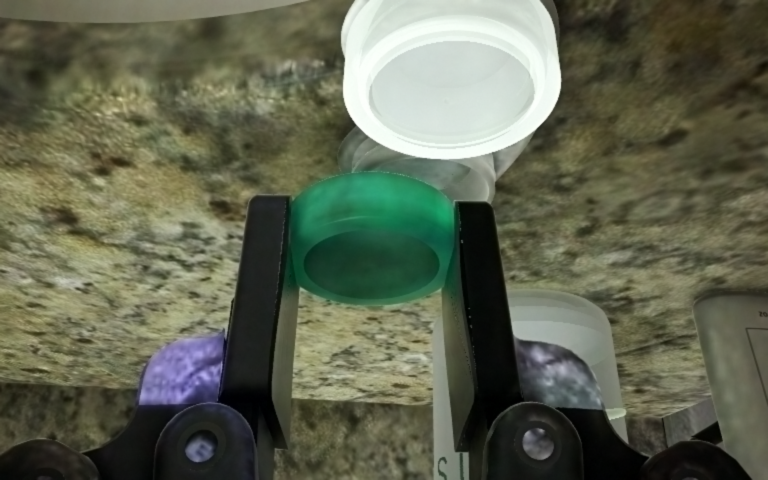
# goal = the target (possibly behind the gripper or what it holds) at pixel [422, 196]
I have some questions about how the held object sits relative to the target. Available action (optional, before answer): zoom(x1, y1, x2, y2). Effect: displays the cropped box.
zoom(170, 0, 620, 450)
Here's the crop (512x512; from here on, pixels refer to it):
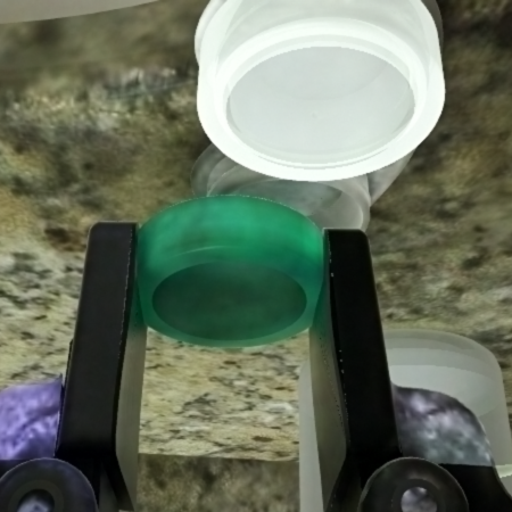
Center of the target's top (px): x=287, y=223
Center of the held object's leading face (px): x=229, y=255
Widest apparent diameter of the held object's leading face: 195 px
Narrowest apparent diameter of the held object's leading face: 110 px
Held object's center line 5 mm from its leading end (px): x=229, y=281
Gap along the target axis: 6.5 mm
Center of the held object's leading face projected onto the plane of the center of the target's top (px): x=230, y=219

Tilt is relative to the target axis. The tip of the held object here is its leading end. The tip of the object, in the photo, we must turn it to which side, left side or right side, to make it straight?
right

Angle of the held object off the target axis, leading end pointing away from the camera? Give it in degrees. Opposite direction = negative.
6

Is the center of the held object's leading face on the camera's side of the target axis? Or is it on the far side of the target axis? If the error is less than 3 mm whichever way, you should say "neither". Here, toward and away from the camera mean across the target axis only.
neither
